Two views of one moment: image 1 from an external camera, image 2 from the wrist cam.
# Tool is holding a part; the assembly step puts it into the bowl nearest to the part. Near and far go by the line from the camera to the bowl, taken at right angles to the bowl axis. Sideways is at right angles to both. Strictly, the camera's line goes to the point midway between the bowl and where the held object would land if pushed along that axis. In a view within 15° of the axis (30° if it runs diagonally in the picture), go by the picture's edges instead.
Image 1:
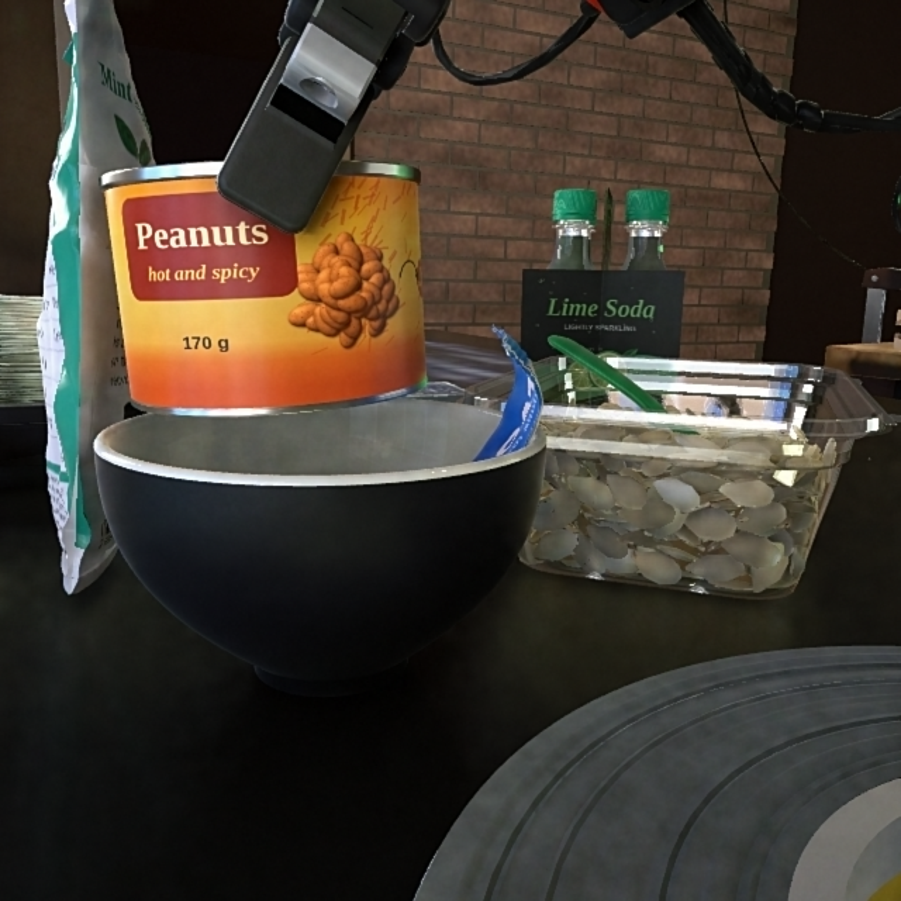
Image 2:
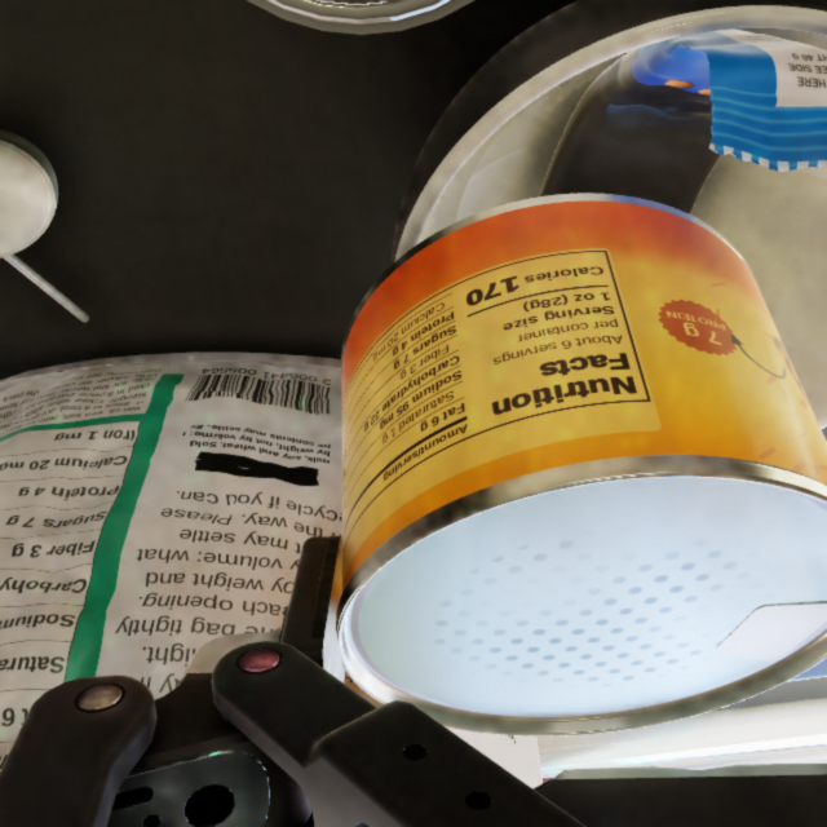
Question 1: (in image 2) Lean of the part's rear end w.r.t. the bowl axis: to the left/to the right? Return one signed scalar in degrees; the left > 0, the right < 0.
1
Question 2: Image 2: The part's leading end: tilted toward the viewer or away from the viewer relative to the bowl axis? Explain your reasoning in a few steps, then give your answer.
Leading end at (549, 365)
50 mm back along its center line: (593, 582)
If it were straight, that would be at (592, 573)
The difference has a component of 9.9 px away from the viewer
At about 3.37 px/mm, that's 9.9 / 3.37 = 2.9 mm
Its rear end leans asin(2.9 / 50) = 3° that way, so its leading end points toward the viewer
=> toward
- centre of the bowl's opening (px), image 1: (328, 426)
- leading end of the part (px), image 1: (283, 389)
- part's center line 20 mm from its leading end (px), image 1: (277, 320)
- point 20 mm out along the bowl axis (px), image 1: (327, 351)
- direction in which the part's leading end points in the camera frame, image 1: [0.04, 0.97, 0.23]
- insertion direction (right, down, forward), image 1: [-0.01, 0.98, 0.20]
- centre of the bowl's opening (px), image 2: (680, 302)
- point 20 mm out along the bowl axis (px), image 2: (706, 371)
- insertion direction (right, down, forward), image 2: [-0.04, -0.72, 0.69]
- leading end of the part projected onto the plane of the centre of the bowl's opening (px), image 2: (544, 343)
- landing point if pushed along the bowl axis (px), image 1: (284, 412)
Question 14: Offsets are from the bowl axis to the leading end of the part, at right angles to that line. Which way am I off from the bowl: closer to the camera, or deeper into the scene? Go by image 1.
Deeper into the scene.
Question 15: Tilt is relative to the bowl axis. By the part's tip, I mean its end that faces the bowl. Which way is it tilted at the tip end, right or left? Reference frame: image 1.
right
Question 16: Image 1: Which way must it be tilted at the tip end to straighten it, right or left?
left
